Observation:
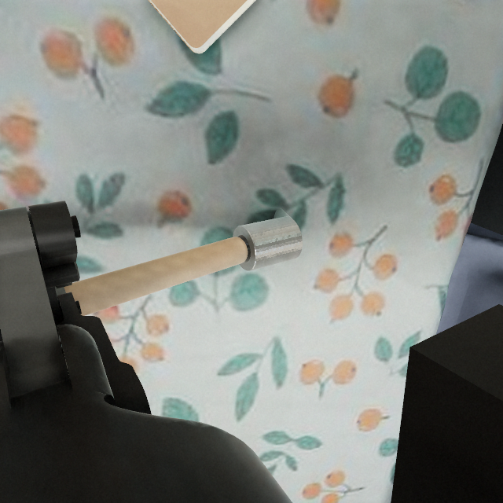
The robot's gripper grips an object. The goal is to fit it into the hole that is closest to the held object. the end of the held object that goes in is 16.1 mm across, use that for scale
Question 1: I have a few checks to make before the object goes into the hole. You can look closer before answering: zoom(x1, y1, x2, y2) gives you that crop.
zoom(160, 200, 290, 330)
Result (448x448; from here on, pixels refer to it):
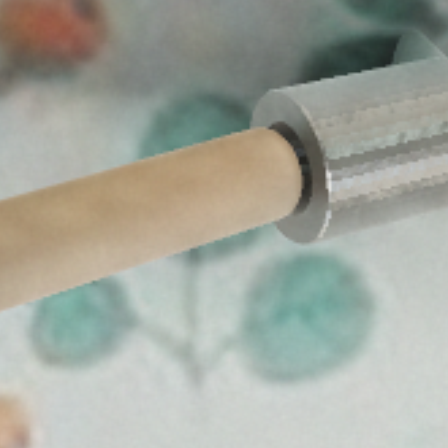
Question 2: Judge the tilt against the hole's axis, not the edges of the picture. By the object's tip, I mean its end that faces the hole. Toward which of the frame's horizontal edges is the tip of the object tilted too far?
Toward the top edge
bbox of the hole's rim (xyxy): [263, 121, 311, 215]
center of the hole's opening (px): (287, 168)
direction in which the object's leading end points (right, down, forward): [0.78, -0.25, 0.57]
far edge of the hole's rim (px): (266, 173)
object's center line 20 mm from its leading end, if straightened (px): (181, 191)
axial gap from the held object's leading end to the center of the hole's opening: 2.1 mm
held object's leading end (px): (286, 167)
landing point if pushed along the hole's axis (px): (296, 165)
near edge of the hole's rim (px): (309, 163)
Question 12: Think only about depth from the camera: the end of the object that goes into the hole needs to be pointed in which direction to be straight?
Toward the camera
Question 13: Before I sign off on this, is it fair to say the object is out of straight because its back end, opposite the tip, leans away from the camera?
No
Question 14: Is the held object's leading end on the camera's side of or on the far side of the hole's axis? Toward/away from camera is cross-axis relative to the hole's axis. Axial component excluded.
camera's side
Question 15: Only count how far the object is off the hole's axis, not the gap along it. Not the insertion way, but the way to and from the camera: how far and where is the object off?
3.9 mm too close to the camera
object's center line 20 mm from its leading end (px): (189, 197)
